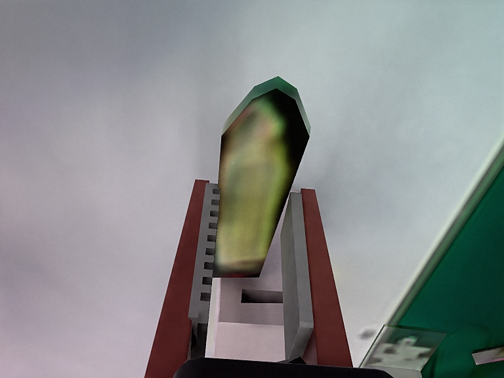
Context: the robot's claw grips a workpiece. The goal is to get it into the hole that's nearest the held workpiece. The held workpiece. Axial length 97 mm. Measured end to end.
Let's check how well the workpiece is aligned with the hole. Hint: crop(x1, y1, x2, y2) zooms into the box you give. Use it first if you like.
crop(120, 110, 340, 330)
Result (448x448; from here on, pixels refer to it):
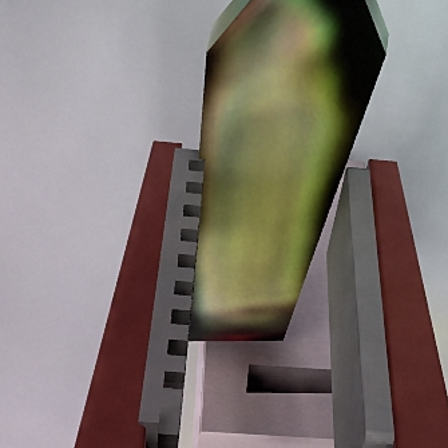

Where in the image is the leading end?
(236, 332)

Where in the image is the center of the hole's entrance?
(302, 381)

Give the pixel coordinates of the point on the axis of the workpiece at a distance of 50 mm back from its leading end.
(262, 191)

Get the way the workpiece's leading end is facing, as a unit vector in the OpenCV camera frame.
[-0.10, 0.55, 0.83]

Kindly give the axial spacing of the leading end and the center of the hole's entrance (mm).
1.4 mm

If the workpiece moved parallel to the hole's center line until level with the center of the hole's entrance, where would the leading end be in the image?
(235, 337)

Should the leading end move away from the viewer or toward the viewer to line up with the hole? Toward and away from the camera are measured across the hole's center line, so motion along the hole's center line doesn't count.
Toward

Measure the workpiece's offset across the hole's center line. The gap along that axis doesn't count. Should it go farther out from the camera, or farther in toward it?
Farther in toward the camera, 6.9 mm.

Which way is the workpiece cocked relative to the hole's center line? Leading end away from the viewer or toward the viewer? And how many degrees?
Away, 17°

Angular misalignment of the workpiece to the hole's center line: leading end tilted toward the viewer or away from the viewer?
Away

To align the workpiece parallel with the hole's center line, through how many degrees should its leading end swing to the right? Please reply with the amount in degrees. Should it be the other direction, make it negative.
2

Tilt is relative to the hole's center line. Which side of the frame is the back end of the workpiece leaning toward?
Right
